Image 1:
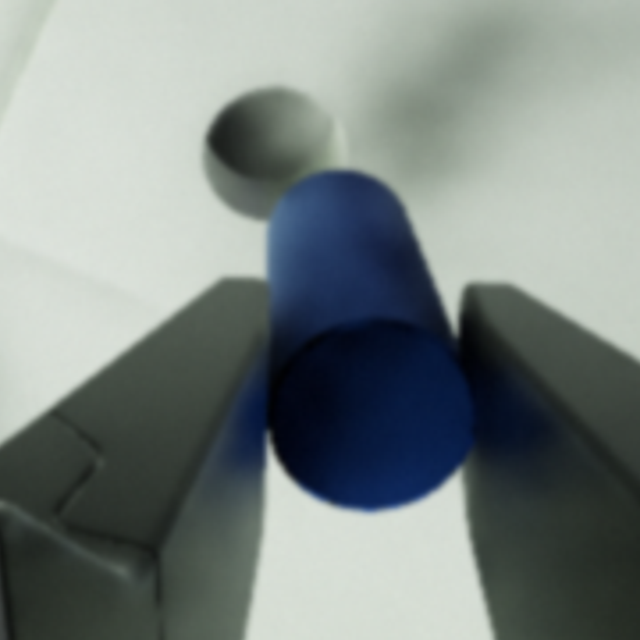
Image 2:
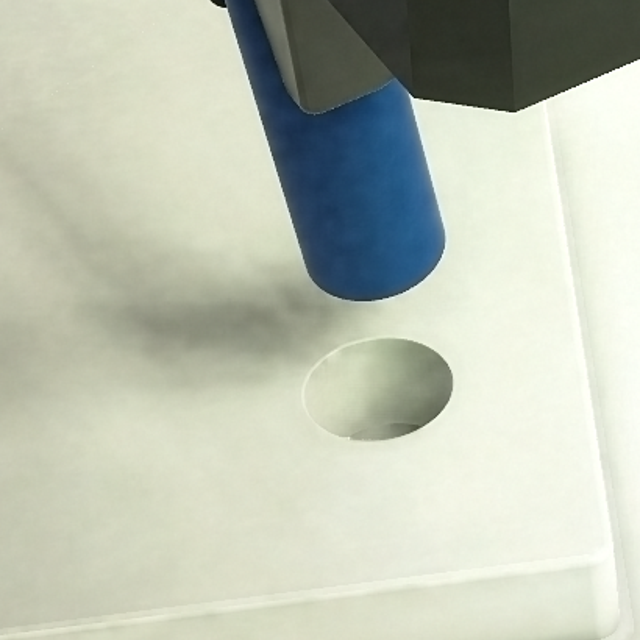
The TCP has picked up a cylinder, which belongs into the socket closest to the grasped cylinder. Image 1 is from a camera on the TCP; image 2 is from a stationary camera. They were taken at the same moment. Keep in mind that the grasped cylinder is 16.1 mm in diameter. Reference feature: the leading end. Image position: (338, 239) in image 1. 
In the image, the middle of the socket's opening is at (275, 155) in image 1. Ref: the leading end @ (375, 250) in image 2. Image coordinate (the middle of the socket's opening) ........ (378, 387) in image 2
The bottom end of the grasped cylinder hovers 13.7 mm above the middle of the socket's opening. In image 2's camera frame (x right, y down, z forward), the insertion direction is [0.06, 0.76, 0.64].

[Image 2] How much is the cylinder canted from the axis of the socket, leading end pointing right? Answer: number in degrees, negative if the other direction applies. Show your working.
Leading end at (375, 250)
20 mm back along its center line: (341, 127)
If it were straight, that would be at (356, 112)
The difference has a component of 17.2 px left
At about 9.22 px/mm, that's 17.2 / 9.22 = 1.9 mm
Its tail end leans asin(1.9 / 20) = 5° that way, so its leading end points right
=> 5

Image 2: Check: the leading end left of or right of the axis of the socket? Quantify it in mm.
Right, 1.9 mm

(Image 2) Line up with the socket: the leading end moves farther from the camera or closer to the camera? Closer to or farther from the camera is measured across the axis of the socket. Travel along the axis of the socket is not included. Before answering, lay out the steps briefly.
Image 2: leading end at (375, 250), socket at (378, 387)
Image 1: leading end at (338, 239), socket at (275, 155)
Let g be the gap along the axis, d the offset away from image 2's camera, and s the offset to the right in image 2
s ≈ 1.9 mm
In image 2 it looks 15.3 mm out along the axis: 0.73 g + 0.68 d = 15.3
In image 1 it looks 5.3 mm across the axis (right is positive): 0.83 d - 0.56 s = 5.3
Solving: g = 13.8 mm, d = 7.7 mm
=> Closer

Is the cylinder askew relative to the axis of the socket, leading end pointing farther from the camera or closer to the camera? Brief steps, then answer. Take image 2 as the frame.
If it were straight, the cylinder would be seen about 49° from end-on
It's seen about 44° from end-on
Its tail end leans 49 - 44 = 5° closer to the camera, so its leading end points farther from the camera
=> Farther
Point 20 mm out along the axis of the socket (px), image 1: (286, 220)
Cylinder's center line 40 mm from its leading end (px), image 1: (365, 375)
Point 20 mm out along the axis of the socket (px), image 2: (358, 255)
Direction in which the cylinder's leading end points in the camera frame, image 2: [0.14, 0.68, 0.72]
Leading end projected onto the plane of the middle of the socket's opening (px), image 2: (388, 339)
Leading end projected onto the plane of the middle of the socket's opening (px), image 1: (326, 193)
